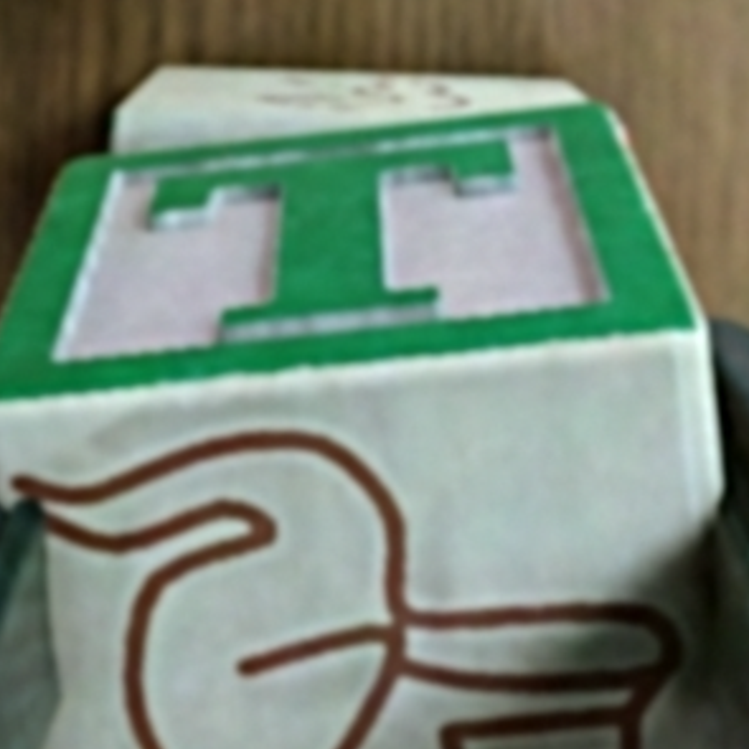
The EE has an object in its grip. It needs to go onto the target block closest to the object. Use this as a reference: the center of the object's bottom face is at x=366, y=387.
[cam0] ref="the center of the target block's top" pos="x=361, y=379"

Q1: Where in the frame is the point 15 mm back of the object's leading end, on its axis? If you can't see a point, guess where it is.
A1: x=369, y=527
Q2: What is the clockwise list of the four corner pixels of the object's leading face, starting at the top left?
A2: x=61, y=156, x=607, y=94, x=662, y=611, x=138, y=663
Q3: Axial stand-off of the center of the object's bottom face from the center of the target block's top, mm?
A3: Hard to tell when looking along the axis: about 0 to 11 mm. A look from the side would settle it.
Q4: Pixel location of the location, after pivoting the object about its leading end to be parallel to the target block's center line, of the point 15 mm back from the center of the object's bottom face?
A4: x=371, y=465
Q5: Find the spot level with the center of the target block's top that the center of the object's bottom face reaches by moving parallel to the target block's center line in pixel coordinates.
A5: x=364, y=364
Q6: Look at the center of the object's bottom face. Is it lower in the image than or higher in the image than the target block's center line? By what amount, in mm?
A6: higher, 1 mm
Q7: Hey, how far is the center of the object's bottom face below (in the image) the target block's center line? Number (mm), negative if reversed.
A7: -1
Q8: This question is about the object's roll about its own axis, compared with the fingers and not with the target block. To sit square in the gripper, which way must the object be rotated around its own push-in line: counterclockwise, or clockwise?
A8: It must be rotated clockwise, by 5.5 degrees.
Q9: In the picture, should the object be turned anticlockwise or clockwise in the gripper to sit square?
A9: clockwise
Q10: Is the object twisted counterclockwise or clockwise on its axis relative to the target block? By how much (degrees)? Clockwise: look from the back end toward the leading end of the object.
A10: counterclockwise, 8.8°
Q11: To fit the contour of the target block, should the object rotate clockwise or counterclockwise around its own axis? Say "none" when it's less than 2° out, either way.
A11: clockwise
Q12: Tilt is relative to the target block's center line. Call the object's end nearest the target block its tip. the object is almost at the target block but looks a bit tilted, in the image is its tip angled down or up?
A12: its tip is angled up.
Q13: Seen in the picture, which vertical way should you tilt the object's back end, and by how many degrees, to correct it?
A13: Up, 11.5°
